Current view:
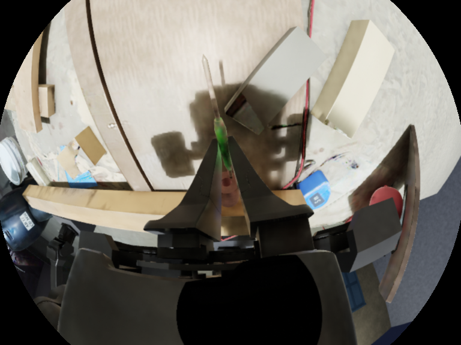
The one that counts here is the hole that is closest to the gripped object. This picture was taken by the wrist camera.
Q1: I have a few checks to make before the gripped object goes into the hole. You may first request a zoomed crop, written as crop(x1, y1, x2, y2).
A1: crop(190, 130, 290, 230)
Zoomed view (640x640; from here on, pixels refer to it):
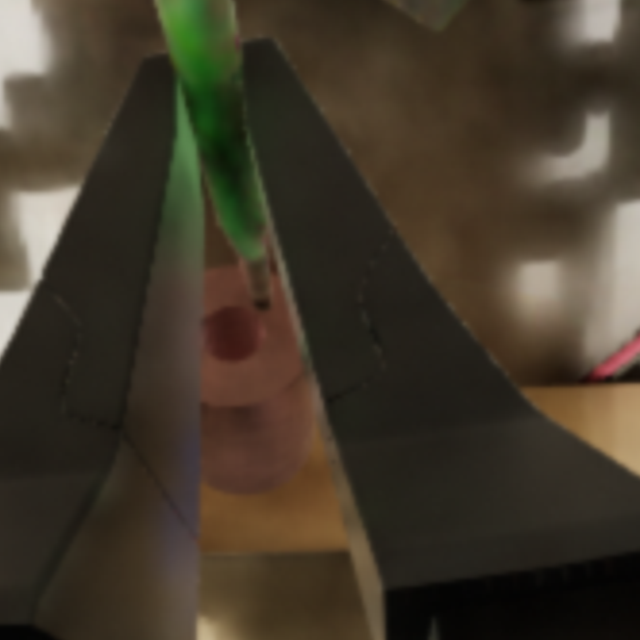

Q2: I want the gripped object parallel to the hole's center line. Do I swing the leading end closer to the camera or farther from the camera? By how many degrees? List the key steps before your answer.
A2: If it were straight, the gripped object would be seen about 31° from end-on
It's seen about 32° from end-on
Its tail end leans 32 - 31 = 1° farther from the camera, so its leading end points closer to the camera
Answer: Farther, 1°

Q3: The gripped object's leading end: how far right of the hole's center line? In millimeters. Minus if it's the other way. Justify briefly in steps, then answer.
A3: Leading end at (263, 303), hole at (232, 333)
Gap along the axis ≈ 8.6 mm
Pushed straight in, it lands at (265, 330)
Its miss has a component of 33.1 px right
Scale that way ≈ 6.31 px/mm
Offset = 33.1 / 6.31 = 5.2 mm
Answer: 5.2
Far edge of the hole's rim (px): (229, 306)
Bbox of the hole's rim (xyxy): [200, 306, 264, 362]
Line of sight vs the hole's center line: 30°
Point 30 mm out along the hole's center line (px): (217, 223)
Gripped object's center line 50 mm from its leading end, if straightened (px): (244, 73)
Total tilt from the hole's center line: 5°
